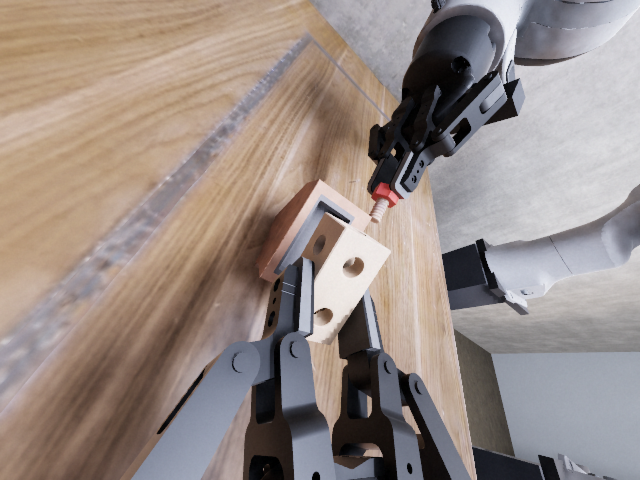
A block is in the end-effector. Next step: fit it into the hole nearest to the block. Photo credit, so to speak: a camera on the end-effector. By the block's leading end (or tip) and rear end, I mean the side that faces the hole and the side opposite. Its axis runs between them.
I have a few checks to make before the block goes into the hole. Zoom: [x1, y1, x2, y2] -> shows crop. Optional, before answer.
[180, 150, 400, 370]
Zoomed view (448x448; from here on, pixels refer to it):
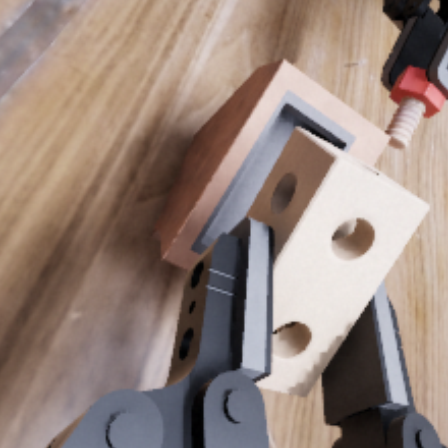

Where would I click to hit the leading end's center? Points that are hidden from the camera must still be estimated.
(285,235)

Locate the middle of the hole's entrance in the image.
(276,191)

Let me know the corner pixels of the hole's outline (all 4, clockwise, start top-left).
(286,101), (347,143), (266,276), (200,242)

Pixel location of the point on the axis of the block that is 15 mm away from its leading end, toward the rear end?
(301,260)

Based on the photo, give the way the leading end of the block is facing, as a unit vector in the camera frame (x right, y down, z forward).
[-0.29, -0.35, 0.89]

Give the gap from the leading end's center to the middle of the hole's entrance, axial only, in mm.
39

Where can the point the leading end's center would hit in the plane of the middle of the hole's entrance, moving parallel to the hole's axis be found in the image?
(255,205)

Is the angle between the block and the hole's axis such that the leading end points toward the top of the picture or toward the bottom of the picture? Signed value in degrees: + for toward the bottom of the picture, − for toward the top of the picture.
-10.3

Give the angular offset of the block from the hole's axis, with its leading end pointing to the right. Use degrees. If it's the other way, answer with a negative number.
-0.3

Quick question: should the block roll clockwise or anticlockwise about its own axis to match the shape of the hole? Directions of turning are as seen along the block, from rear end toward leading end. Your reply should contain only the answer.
clockwise

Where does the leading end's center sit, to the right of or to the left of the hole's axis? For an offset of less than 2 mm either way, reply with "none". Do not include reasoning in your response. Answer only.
left

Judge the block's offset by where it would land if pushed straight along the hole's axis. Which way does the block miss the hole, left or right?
left

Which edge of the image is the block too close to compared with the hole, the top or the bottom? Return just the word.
bottom

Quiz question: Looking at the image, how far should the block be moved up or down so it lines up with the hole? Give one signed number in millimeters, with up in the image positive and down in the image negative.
+5 mm
